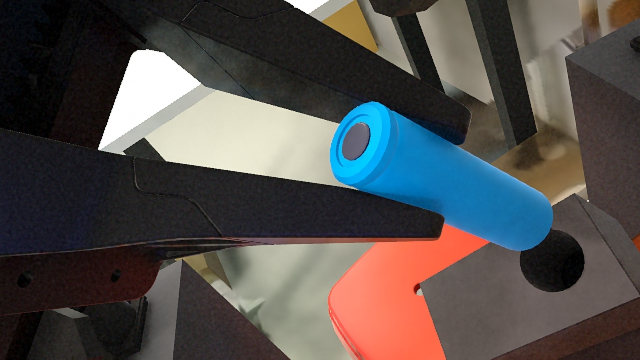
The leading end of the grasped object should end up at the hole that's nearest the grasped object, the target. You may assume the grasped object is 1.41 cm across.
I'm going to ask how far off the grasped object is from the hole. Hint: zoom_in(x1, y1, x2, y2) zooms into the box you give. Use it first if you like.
zoom_in(300, 10, 640, 350)
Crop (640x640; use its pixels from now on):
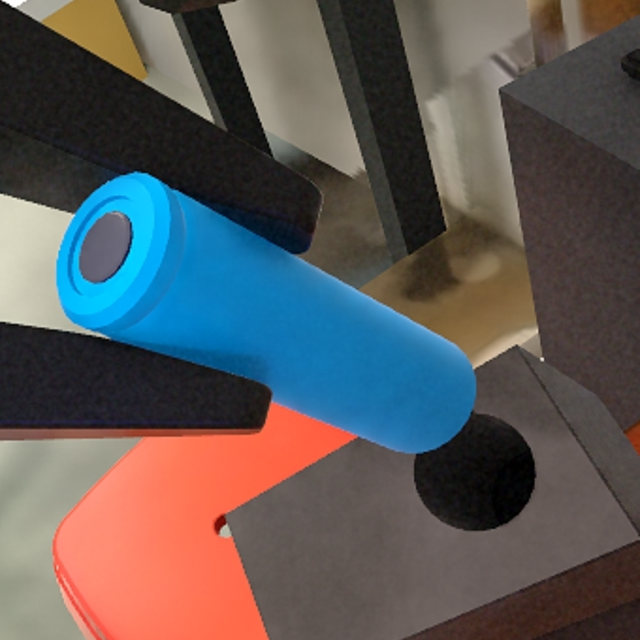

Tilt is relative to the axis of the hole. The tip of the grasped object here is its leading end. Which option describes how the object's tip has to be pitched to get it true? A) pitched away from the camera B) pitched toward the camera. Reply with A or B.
A

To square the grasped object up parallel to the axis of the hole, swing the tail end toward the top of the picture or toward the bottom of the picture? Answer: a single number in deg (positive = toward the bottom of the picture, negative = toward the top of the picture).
0.4

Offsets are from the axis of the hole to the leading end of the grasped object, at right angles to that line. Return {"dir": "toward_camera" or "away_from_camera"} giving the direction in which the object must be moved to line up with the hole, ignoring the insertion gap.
{"dir": "away_from_camera"}

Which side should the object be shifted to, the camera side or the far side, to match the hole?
The far side, 1.1 mm.
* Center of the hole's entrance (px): [471, 471]
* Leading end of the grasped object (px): [419, 395]
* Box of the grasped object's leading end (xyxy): [364, 337, 479, 454]
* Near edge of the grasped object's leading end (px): [474, 416]
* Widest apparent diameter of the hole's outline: 122 px
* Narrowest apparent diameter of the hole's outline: 117 px
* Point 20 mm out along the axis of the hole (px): [399, 443]
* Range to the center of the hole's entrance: 13.1 cm
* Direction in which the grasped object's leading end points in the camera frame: [0.78, 0.30, 0.54]
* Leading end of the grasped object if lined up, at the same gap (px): [389, 439]
